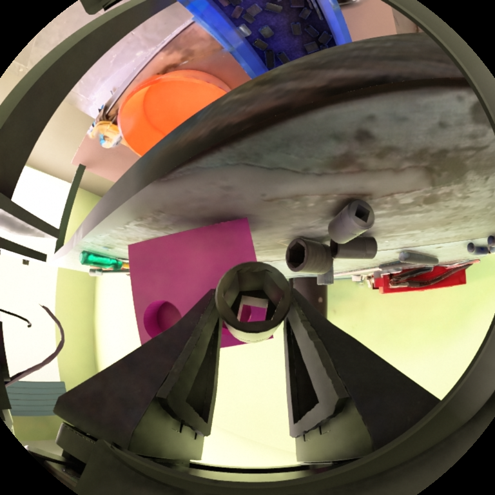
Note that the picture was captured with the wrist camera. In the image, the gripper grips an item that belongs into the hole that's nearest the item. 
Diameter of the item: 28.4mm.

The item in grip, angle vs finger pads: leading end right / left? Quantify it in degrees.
0°

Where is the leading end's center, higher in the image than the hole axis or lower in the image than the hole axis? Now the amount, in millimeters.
Lower, 1 mm

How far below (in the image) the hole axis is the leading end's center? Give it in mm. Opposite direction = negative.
1

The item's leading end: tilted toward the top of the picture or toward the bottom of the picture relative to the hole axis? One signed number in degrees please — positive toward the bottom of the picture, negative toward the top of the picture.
19

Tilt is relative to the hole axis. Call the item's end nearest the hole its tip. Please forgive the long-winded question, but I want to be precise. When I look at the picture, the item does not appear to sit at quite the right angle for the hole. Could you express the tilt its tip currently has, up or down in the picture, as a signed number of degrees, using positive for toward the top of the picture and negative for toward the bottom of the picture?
-19°

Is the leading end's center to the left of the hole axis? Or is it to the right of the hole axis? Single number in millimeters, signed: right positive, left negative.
16

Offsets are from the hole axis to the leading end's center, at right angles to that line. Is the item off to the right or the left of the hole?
It's off to the right.

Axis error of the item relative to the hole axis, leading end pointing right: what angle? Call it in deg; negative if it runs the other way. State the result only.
-1
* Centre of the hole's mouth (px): (227, 311)
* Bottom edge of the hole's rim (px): (227, 335)
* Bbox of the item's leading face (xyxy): [225, 292, 278, 343]
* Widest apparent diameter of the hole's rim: 47 px
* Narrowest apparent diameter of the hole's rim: 46 px
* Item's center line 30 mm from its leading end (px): (253, 301)
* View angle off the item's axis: 13°
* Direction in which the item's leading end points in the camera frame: [0.01, 0.53, 0.85]

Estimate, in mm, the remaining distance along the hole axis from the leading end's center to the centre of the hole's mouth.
Can't tell exactly from nearly end-on: about 20 to 35 mm. A look from the side would settle it.
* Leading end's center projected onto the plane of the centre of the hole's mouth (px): (252, 313)
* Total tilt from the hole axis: 19°
